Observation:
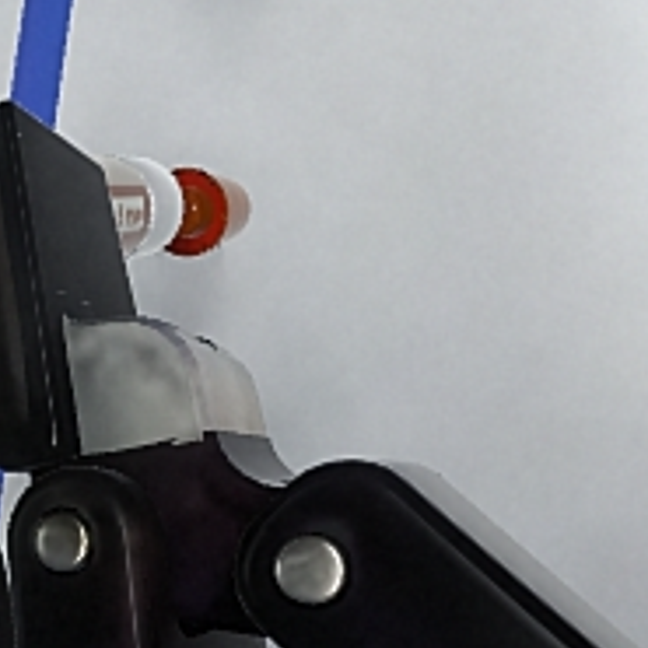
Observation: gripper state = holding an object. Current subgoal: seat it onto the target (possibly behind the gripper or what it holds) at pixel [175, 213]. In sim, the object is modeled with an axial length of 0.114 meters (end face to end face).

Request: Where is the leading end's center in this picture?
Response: (136, 206)

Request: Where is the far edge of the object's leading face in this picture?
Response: (90, 209)

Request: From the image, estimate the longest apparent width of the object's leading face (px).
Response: 99 px

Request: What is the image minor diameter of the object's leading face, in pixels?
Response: 93 px

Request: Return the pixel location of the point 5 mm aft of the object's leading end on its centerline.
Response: (126, 207)

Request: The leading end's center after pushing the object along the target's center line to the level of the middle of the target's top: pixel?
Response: (175, 204)

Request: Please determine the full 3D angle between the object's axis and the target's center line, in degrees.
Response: 6 deg
